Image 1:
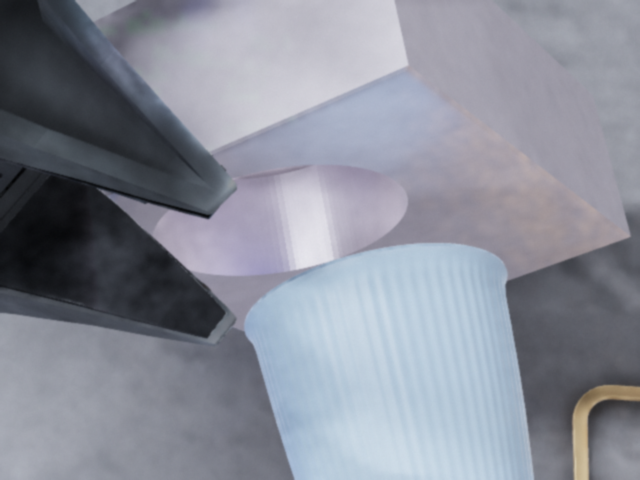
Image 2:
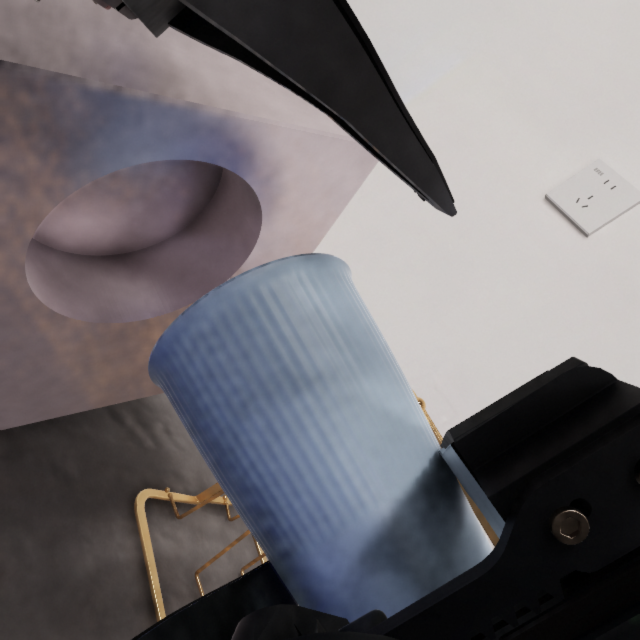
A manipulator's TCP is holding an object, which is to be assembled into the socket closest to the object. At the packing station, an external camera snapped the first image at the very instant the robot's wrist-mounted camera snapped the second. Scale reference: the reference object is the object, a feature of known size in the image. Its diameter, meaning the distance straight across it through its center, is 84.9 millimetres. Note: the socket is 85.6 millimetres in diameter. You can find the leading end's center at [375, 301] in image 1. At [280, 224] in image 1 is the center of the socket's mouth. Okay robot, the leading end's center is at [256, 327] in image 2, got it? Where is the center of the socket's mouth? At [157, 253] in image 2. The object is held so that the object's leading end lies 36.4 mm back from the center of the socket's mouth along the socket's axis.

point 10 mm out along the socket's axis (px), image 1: [285, 251]
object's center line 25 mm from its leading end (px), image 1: [392, 374]
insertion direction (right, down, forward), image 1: [-0.17, -0.91, 0.38]
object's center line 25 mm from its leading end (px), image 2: [287, 381]
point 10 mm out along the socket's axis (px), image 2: [167, 274]
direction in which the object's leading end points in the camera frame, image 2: [-0.51, -0.79, 0.35]
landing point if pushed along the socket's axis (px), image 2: [218, 256]
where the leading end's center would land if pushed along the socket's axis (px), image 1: [355, 198]
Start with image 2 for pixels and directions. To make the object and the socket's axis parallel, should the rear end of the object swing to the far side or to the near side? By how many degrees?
1.2 degrees to the near side
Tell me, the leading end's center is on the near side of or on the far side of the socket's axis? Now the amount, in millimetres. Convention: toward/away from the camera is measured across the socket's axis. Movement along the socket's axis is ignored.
18.3 mm to the far side
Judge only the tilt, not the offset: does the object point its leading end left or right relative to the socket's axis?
left
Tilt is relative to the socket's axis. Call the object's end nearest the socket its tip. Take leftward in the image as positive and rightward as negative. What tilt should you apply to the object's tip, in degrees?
-1.7°
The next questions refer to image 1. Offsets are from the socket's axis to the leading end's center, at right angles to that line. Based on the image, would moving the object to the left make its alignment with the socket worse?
No
